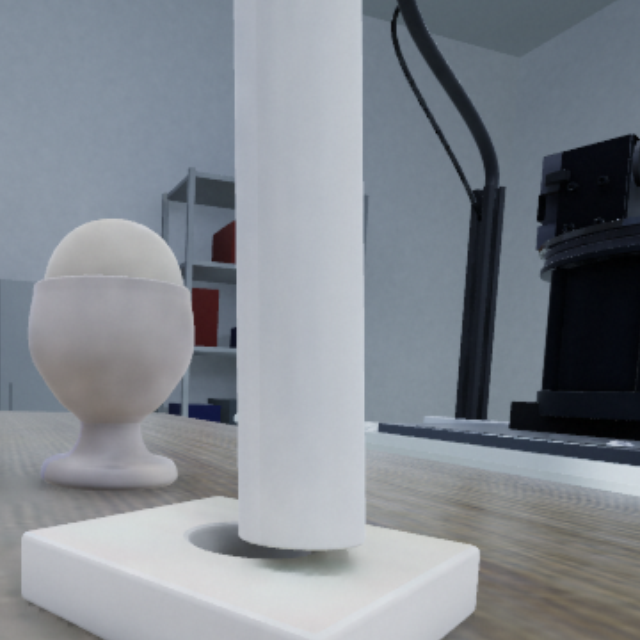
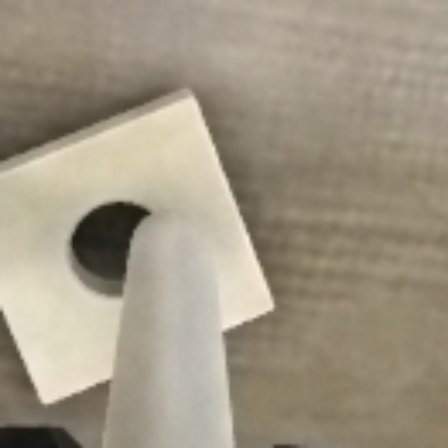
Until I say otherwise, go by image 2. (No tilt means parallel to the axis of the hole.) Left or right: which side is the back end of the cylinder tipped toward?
Left

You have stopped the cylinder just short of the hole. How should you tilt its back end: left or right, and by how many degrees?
Right, 4°

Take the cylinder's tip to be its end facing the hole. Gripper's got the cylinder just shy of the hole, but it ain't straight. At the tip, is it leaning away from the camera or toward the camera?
Away

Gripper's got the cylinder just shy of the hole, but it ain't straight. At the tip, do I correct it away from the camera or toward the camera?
Toward

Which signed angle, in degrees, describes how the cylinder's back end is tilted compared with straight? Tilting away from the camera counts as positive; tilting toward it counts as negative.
-2°

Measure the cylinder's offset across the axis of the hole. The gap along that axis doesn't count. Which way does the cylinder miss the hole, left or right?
right

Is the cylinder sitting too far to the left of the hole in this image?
No

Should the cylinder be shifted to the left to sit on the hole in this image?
Yes
